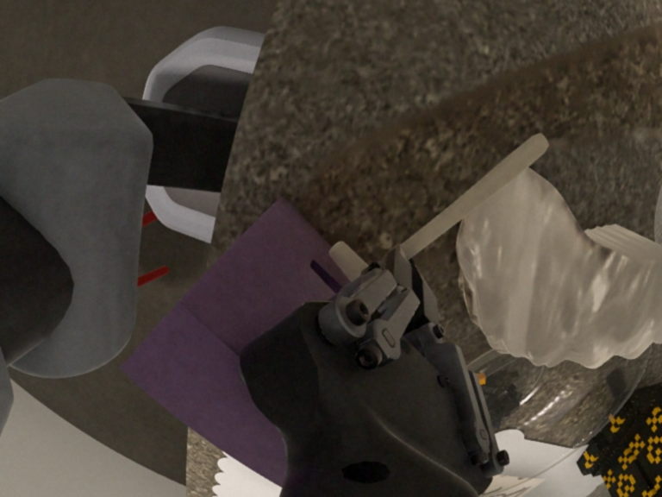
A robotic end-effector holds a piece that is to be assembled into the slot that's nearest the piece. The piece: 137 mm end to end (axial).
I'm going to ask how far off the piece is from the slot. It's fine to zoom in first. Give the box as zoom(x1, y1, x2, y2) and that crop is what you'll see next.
zoom(220, 40, 570, 390)
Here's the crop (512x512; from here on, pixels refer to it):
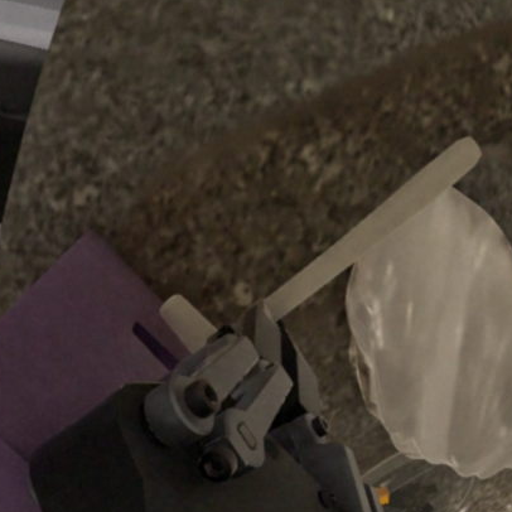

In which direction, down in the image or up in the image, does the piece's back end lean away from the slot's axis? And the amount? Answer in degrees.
Down, 1°

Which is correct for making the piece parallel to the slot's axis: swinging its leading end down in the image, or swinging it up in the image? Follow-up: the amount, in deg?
Down, 1°

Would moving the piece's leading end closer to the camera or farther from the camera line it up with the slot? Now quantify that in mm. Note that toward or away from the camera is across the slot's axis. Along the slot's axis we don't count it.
Closer, 11 mm

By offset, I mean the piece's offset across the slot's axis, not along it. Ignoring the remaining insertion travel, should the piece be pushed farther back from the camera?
No.

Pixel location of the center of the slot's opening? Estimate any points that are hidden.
x=184, y=376

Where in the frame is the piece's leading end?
x=201, y=363

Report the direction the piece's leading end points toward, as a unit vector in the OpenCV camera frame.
[-0.74, 0.60, 0.29]

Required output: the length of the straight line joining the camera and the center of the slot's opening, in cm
18.7 cm

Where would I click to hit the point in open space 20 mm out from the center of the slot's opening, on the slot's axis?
x=225, y=344

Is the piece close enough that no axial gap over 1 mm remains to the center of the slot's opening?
No

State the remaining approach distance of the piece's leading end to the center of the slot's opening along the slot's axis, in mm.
5 mm

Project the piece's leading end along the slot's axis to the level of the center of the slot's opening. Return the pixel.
x=192, y=370

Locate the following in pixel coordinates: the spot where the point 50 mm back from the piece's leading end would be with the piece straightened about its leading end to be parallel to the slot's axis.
x=303, y=283
